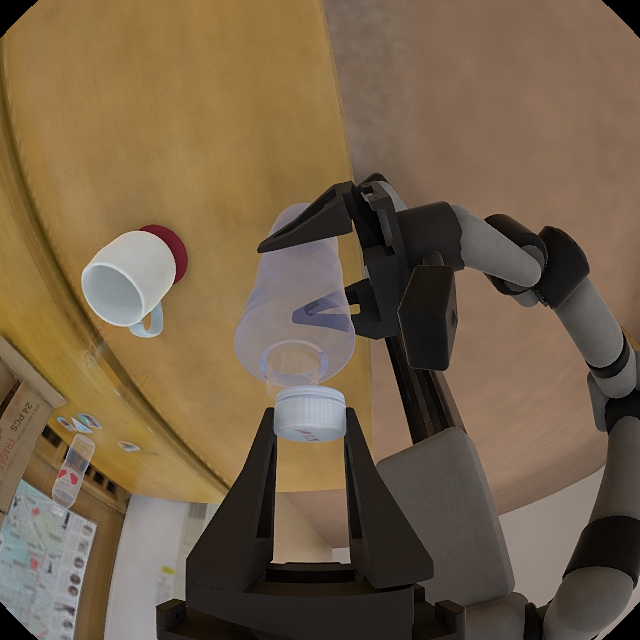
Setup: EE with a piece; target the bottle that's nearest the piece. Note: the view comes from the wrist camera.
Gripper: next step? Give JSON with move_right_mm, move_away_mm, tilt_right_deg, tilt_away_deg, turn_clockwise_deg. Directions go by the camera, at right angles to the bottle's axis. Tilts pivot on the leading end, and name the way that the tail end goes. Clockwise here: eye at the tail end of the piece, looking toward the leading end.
{"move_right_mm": -8.9, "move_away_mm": 3.6, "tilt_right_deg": 0, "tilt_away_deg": -18, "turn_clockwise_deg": 0}
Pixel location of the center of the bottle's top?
(292, 389)
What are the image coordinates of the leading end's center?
(310, 397)
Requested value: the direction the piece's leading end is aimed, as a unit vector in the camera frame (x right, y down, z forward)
[0.00, -0.81, 0.58]
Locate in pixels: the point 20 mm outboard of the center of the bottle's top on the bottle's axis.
(290, 423)
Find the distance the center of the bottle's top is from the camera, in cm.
14.8 cm
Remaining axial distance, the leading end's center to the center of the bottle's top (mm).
7.4 mm
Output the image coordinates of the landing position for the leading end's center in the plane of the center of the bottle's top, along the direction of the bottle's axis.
(310, 385)
